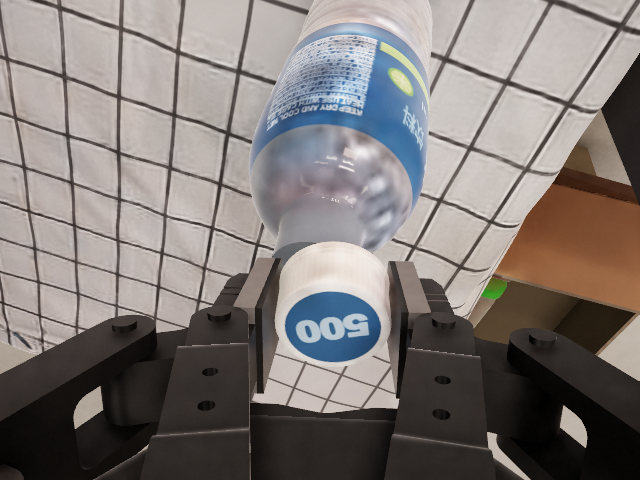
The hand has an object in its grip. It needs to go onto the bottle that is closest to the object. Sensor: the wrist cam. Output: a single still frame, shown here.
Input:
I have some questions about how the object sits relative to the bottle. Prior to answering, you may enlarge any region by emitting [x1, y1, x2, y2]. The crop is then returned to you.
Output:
[200, 140, 460, 400]
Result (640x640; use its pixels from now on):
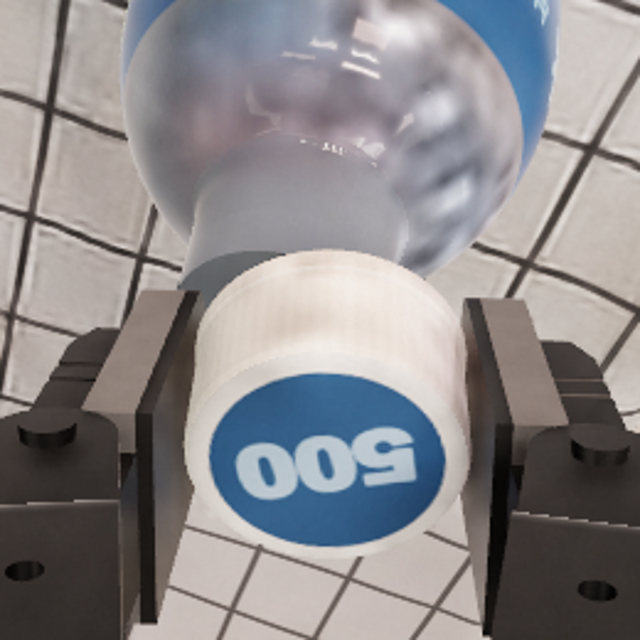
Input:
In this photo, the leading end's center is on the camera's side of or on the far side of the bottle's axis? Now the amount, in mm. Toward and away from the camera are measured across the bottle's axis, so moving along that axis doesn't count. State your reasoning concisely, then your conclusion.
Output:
Leading end at [330, 360], bottle at [274, 327]
Gap along the axis ≈ 6.1 mm
Pushed straight on, it lands at [337, 322]
Its miss has a component of 18.3 px towards the camera
Scale that way ≈ 5.73 px/mm
Offset = 18.3 / 5.73 = 3.2 mm
Final answer: camera's side, 3.2 mm
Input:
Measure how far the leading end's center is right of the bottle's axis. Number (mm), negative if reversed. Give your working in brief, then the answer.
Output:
Leading end at [330, 360], bottle at [274, 327]
Gap along the axis ≈ 6.1 mm
Pushed straight on, it lands at [337, 322]
Its miss has a component of 61.1 px right
Scale that way ≈ 8.41 px/mm
Offset = 61.1 / 8.41 = 7.3 mm
Final answer: 7.3
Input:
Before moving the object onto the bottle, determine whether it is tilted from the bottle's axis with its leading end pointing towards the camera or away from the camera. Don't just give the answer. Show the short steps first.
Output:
If it were straight, the object would be seen about 48° from end-on
It's seen about 39° from end-on
Its back end leans 48 - 39 = 9° towards the camera, so its leading end points away from the camera
Final answer: away
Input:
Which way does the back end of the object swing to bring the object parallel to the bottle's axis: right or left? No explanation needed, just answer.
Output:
left
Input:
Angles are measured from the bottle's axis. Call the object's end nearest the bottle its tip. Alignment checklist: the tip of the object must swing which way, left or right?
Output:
right
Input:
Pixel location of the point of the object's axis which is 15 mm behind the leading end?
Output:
[327, 450]
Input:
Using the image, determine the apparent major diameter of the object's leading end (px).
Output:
272 px
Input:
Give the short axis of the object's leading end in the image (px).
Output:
211 px
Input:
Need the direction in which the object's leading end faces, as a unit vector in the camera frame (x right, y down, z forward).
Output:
[0.04, -0.56, 0.82]
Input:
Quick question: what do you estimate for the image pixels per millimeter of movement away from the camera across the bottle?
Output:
5.7
